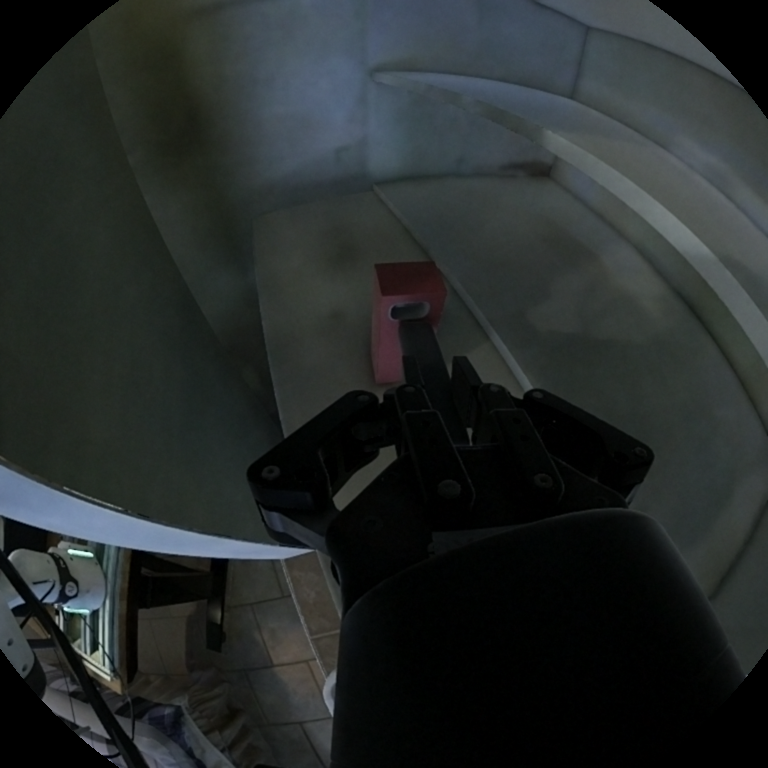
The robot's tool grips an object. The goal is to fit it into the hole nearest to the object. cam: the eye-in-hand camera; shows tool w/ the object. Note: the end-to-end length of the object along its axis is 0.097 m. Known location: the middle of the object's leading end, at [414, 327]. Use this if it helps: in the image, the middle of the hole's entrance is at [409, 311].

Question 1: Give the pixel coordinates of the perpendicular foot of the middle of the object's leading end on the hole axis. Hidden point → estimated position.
[410, 314]
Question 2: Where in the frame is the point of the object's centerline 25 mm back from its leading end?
[421, 352]
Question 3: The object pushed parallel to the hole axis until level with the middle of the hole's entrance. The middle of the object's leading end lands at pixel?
[413, 324]
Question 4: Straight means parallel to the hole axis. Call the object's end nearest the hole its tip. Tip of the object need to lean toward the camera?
Yes
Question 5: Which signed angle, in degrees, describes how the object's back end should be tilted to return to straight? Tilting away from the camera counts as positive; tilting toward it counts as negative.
+11°
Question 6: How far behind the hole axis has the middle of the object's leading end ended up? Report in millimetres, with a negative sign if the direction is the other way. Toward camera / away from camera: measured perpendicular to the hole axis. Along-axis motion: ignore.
14.1
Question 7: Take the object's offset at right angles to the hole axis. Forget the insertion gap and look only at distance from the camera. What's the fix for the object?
Move it toward the camera.
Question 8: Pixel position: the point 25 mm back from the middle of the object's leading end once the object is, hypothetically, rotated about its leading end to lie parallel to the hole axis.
[422, 357]
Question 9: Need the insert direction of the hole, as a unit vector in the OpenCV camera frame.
[-0.16, -0.86, 0.49]
